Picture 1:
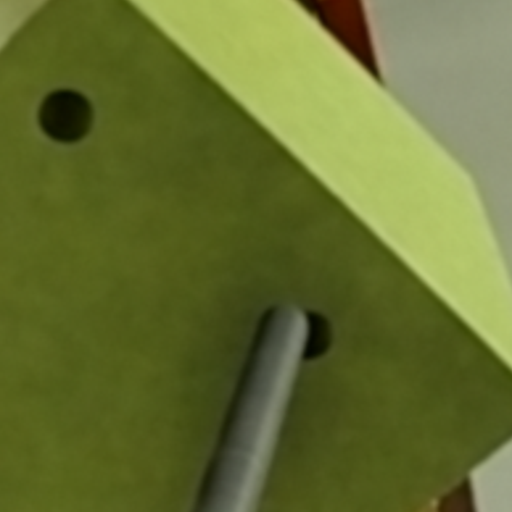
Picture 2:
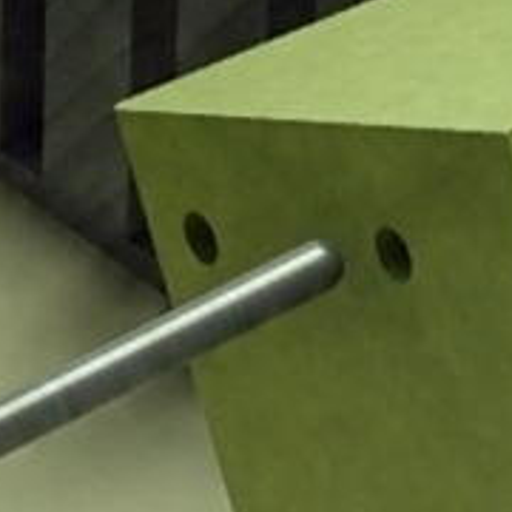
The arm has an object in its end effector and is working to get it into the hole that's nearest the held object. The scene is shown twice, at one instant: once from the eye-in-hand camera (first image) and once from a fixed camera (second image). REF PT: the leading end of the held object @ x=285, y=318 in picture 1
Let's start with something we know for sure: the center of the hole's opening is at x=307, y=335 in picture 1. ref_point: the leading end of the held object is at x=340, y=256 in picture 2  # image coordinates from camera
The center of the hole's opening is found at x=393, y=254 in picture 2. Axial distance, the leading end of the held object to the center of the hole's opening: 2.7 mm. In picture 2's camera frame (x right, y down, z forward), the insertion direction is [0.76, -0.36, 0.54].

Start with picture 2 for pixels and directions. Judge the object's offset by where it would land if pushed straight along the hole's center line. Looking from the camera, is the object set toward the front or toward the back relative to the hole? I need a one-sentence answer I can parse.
It is set toward the back.

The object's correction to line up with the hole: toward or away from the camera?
Toward

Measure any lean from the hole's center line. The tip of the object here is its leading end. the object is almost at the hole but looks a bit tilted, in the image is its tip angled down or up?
its tip is angled up.

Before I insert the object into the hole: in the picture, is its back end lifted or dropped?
Dropped

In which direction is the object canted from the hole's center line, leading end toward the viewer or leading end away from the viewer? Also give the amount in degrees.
9° toward

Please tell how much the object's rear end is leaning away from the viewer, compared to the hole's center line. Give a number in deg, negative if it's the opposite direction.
+9
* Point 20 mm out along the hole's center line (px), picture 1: x=318, y=448
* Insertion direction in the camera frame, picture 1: [0.07, -0.49, 0.87]
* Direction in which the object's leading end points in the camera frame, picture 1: [0.24, -0.46, 0.86]
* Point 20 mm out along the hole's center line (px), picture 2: x=197, y=339
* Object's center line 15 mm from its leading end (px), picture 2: x=186, y=333
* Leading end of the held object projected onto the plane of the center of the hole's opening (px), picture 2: x=366, y=244
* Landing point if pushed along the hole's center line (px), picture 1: x=284, y=305
